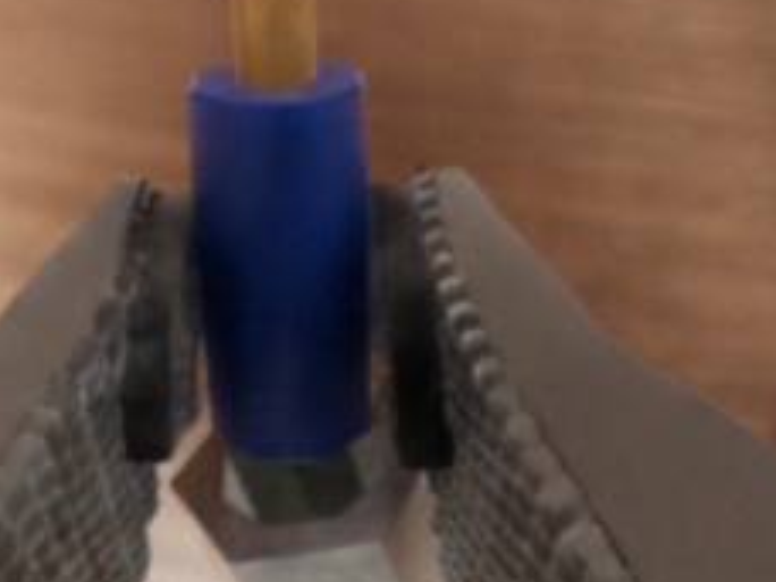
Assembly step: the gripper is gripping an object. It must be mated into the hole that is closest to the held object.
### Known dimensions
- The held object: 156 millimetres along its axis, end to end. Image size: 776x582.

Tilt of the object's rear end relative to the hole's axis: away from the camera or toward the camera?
away
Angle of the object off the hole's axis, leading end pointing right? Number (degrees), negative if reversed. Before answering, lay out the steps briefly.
Leading end at (292, 420)
30 mm back along its center line: (278, 142)
If it were straight, that would be at (203, 173)
The difference has a component of 83.2 px right
At about 11.6 px/mm, that's 83.2 / 11.6 = 7.2 mm
Its rear end leans asin(7.2 / 30) = 14° that way, so its leading end points left
So: -14
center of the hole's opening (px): (302, 463)
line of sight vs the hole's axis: 45°
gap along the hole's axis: 6.3 mm
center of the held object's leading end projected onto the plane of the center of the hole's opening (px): (307, 461)
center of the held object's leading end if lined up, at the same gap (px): (287, 422)
